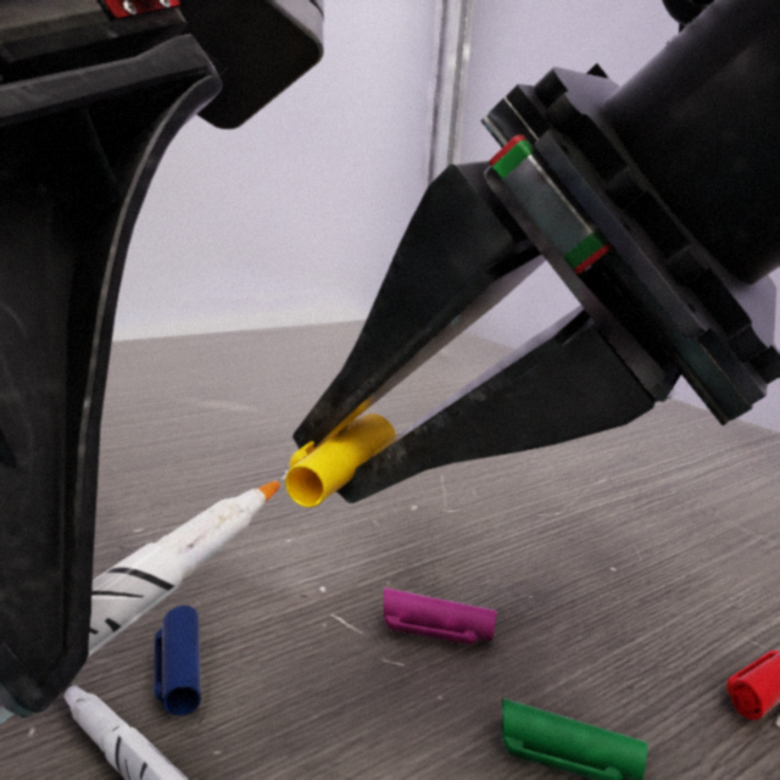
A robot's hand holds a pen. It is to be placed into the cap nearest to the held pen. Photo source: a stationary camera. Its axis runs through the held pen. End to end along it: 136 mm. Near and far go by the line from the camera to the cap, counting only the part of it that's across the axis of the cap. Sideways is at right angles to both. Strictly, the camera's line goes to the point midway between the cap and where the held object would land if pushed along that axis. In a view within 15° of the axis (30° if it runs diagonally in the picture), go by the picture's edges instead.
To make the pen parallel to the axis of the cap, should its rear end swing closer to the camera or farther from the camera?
Closer
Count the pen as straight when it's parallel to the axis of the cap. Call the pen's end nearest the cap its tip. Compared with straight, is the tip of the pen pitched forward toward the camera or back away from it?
The tip is pitched forward toward the camera.
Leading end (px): (278, 483)
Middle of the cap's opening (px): (304, 486)
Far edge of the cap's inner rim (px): (291, 495)
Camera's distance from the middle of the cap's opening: 18.7 cm
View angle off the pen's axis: 45.9°
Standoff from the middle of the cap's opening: 8 mm
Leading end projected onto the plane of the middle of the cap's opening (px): (296, 470)
